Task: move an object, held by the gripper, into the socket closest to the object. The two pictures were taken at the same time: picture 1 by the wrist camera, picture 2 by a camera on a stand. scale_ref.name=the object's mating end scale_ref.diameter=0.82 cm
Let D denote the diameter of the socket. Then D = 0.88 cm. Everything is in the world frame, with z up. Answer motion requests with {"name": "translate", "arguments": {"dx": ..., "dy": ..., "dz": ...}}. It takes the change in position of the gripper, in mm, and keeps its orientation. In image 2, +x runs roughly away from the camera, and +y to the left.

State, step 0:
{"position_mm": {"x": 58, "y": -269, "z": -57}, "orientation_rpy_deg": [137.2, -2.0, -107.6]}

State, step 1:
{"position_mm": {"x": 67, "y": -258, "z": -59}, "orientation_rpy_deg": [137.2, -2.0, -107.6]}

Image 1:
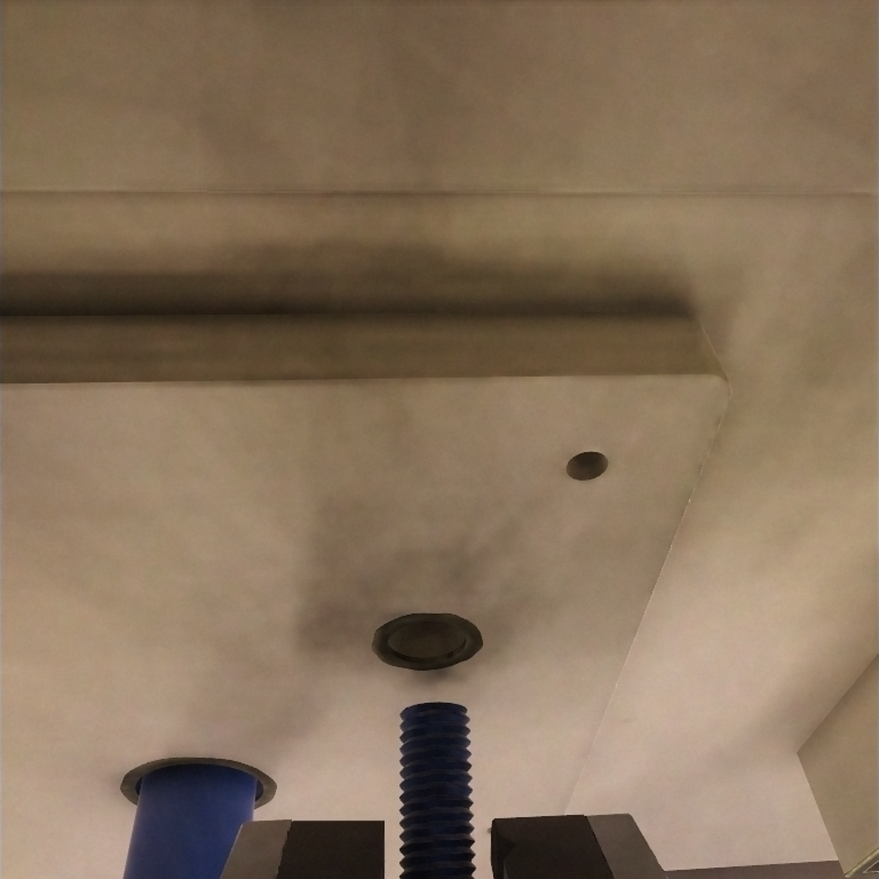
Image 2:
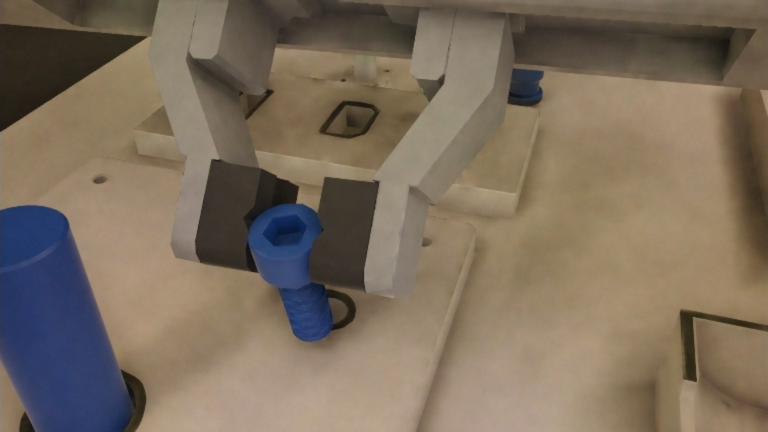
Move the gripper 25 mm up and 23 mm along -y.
{"name": "translate", "arguments": {"dx": 0, "dy": -23, "dz": 25}}
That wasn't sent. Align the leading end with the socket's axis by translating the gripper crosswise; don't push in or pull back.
{"name": "translate", "arguments": {"dx": 9, "dy": -2, "dz": 0}}
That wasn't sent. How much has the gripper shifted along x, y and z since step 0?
{"x": 9, "y": 11, "z": -2}
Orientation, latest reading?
[137.2, -2.0, -107.6]
